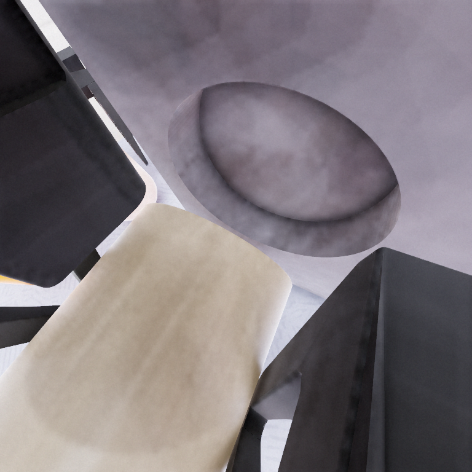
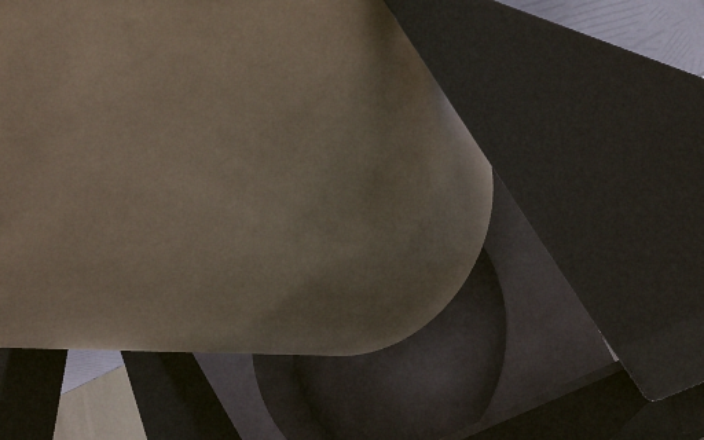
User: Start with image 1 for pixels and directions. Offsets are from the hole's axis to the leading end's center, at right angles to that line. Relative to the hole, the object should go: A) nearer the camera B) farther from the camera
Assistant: A
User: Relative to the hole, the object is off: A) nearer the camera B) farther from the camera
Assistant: B
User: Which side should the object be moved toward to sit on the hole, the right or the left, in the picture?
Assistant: right
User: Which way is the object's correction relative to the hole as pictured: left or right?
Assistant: Right
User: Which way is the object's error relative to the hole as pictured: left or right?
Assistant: Left
